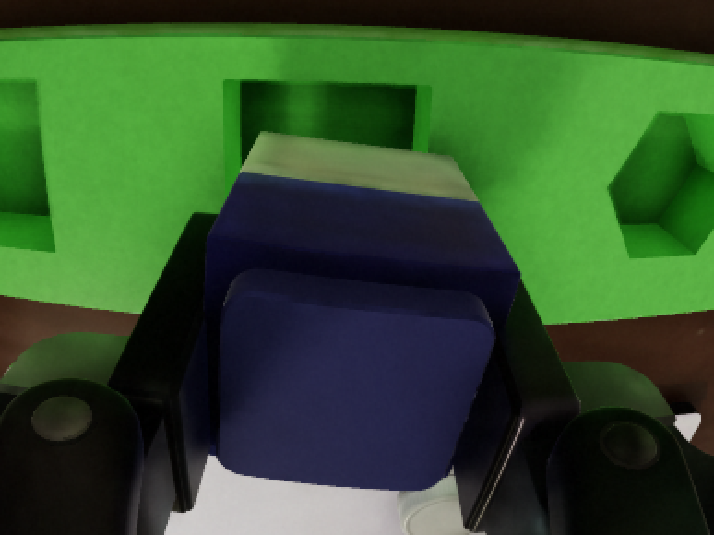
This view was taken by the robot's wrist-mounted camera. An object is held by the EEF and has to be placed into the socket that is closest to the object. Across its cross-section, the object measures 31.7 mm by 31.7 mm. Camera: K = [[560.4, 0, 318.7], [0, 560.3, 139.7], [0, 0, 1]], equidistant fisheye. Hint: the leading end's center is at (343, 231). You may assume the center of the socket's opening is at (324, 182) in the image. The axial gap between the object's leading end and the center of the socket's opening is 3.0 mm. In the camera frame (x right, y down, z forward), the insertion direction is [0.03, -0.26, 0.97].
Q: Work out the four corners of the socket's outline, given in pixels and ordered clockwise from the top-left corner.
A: (222, 79), (432, 85), (416, 273), (227, 267)

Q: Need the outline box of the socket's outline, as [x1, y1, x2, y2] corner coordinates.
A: [222, 79, 432, 273]

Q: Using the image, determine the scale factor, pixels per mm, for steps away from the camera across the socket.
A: 5.5

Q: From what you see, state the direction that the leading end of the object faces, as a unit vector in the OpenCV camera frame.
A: [0.04, -0.28, 0.96]

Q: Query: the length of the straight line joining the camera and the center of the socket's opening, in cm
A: 9.6 cm

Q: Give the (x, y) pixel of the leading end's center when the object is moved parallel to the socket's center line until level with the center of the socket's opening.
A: (343, 224)

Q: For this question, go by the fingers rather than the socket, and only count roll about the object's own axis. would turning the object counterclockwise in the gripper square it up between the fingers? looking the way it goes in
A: yes

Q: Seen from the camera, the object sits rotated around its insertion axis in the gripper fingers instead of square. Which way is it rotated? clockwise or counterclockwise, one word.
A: clockwise

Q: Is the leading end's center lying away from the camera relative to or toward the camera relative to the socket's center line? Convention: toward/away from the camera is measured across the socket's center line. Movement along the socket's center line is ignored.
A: away

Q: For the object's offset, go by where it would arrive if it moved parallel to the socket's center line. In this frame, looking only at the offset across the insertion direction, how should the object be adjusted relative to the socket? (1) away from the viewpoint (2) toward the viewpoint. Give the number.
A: 2

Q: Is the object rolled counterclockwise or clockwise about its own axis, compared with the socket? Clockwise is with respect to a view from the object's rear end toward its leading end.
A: clockwise

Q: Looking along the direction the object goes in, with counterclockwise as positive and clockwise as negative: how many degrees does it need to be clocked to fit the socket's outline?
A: 5.8°

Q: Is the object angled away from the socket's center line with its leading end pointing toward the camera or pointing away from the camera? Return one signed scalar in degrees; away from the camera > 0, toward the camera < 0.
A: -1.3

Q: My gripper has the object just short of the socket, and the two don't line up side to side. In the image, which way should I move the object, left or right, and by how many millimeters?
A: Left, 3 mm

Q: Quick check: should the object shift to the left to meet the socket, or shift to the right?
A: It should shift to the left.

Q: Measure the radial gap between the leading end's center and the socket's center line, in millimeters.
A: 9
